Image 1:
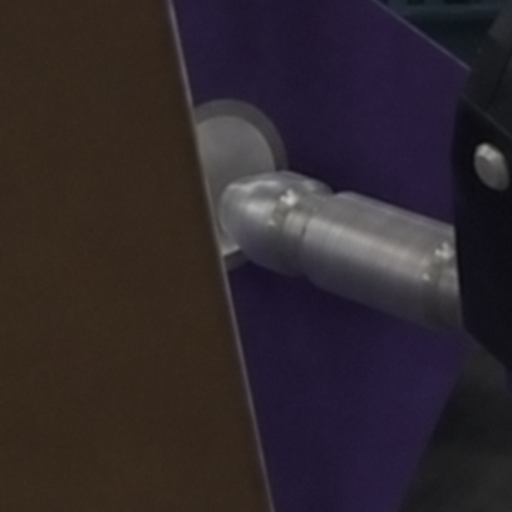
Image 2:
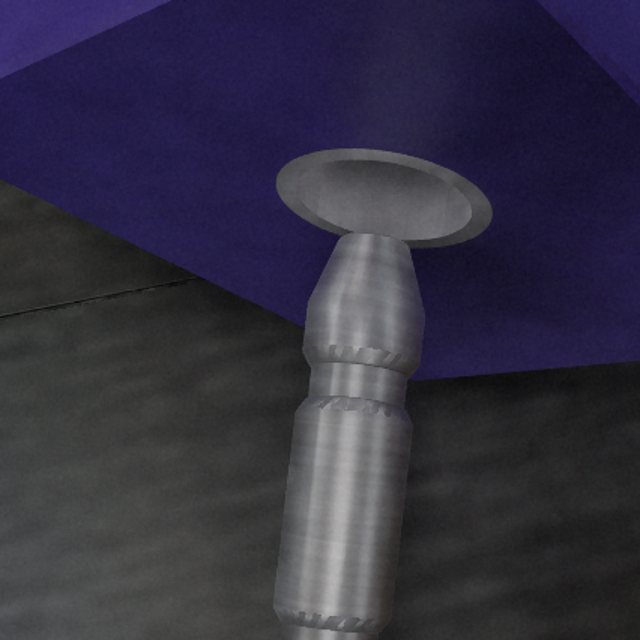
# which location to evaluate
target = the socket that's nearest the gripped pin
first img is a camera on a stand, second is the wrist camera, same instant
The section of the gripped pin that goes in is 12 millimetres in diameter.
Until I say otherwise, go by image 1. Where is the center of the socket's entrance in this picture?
(220, 186)

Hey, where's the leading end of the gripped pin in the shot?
(238, 205)

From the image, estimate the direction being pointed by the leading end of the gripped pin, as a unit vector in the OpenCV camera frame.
[-0.65, -0.28, 0.71]

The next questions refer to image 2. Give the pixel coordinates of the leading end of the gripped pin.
(374, 242)

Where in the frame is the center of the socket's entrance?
(383, 202)

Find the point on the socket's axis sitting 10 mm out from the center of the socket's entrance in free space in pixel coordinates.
(369, 297)

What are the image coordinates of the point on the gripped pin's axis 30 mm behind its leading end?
(340, 535)

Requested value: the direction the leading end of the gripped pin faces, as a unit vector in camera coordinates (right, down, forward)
[0.11, -0.99, 0.01]

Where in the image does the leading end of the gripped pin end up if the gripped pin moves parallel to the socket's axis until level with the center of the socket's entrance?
(379, 210)

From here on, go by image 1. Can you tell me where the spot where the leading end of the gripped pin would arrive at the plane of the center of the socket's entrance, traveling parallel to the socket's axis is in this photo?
(221, 201)

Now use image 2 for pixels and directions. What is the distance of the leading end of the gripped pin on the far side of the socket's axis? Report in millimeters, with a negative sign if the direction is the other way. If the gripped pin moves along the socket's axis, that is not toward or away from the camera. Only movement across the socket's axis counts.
+1.9

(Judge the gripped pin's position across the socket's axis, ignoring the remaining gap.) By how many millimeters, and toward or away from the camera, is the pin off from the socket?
1.9 mm away from the camera.

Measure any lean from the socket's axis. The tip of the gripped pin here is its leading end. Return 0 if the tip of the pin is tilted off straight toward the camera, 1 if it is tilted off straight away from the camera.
0

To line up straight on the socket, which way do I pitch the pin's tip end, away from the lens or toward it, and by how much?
Away from the lens, 6°

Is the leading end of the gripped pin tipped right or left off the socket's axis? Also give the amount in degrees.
Left, 2 deg
